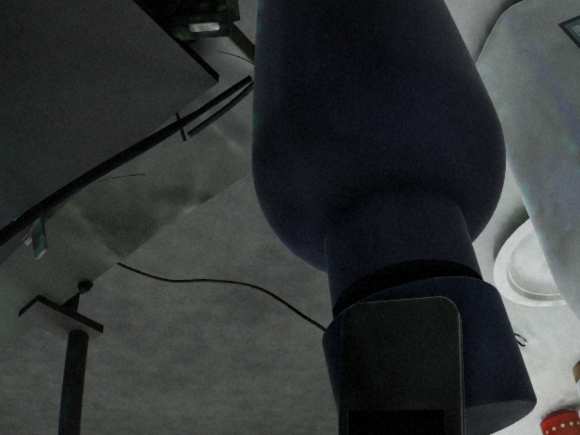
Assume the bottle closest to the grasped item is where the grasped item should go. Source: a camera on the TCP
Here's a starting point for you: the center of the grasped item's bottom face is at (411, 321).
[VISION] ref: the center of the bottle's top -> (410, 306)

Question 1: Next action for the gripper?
Tilt the grasped item's rear end 3 deg left and 8 deg to the near side, pivoting on its leading end. Then slide it straight on.
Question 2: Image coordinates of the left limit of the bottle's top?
(333, 323)
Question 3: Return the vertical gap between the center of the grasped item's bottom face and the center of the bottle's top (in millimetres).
4.1
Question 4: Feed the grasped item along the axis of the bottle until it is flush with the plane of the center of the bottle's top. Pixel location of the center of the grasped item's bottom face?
(408, 306)
